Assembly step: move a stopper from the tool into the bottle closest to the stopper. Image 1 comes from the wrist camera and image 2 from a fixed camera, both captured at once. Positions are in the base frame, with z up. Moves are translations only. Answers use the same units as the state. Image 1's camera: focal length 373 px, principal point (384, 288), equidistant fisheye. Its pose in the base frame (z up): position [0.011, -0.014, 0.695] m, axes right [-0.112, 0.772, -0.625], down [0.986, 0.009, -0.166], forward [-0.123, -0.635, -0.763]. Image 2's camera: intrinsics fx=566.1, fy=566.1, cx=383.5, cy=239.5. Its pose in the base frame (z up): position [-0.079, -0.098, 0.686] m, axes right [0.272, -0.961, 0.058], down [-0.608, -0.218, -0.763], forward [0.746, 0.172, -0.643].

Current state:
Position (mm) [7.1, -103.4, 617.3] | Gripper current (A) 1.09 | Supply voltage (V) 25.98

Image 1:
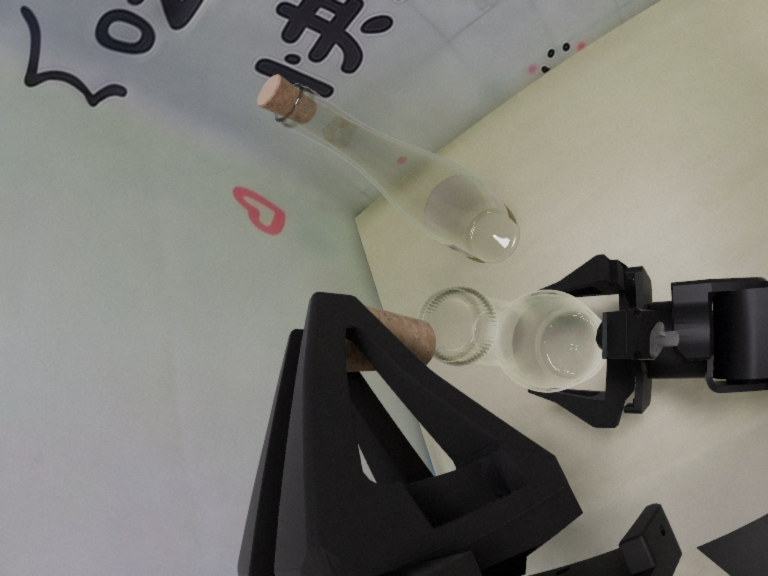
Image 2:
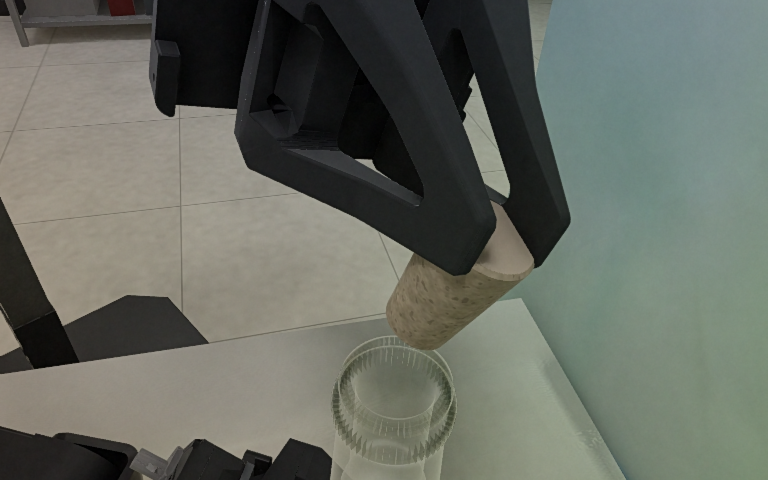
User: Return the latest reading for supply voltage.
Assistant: 25.98 V

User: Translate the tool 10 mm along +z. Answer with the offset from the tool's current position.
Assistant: [0.0, 0.0, 10.0]
